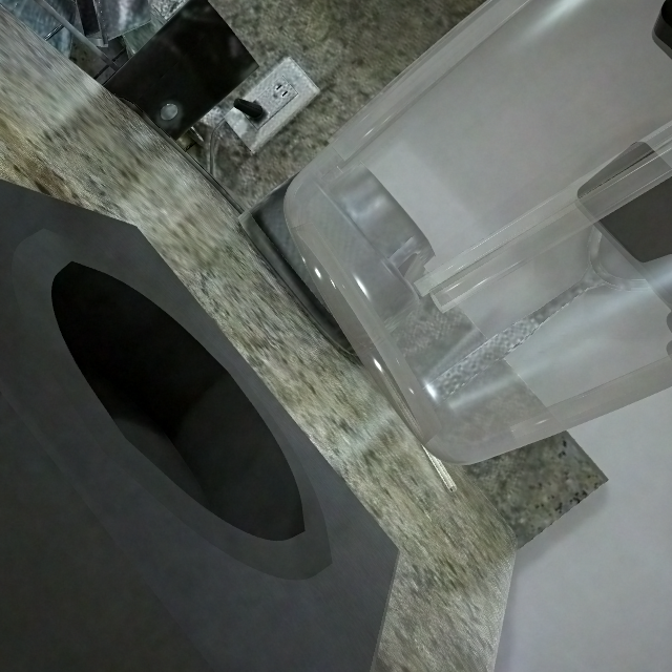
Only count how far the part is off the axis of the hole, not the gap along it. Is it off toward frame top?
No

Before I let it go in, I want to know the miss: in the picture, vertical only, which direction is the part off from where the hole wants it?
Down

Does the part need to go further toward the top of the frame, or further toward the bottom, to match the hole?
Further toward the top

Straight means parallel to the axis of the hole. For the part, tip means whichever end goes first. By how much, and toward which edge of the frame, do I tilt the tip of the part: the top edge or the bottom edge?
9° toward the bottom edge

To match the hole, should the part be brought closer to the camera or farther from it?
Farther
